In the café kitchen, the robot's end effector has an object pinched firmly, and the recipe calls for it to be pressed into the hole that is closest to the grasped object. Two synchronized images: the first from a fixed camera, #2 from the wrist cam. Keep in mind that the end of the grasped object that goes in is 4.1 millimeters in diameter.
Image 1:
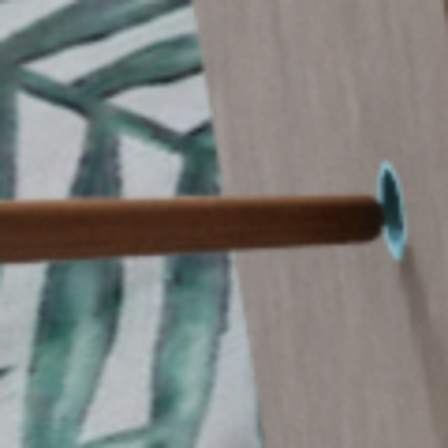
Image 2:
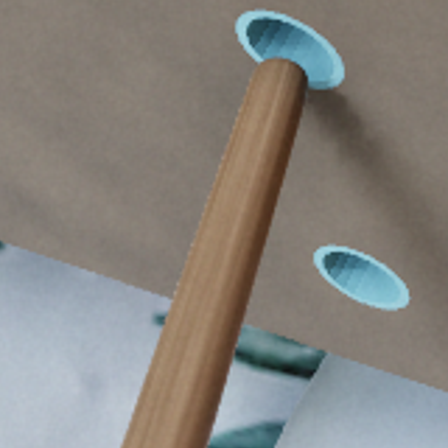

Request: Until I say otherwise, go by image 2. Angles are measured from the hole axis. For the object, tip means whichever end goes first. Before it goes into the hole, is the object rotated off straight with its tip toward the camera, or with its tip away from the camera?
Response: It's rotated with its tip away from the camera.
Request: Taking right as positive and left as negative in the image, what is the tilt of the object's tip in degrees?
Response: -10°
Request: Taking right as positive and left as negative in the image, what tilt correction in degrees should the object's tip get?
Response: 10°
